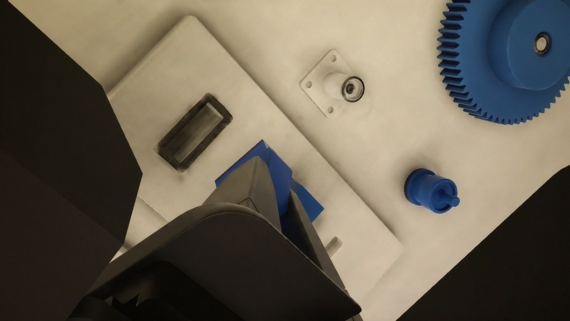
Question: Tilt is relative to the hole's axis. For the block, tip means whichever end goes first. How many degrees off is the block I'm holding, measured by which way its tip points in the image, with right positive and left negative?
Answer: 11.1°
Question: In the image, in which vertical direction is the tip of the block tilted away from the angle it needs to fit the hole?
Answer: Up
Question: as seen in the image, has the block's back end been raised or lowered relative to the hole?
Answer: it's been lowered.
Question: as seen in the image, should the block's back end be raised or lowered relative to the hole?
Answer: it should be raised.
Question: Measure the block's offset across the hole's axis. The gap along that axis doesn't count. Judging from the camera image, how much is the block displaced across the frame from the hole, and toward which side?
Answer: 10 mm toward the right
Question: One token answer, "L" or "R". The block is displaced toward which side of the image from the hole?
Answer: R
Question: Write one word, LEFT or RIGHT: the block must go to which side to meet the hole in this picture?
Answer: LEFT
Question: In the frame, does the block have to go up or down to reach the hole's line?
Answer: It has to go up in the frame.
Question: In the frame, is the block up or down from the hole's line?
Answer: It's down from the line in the frame.
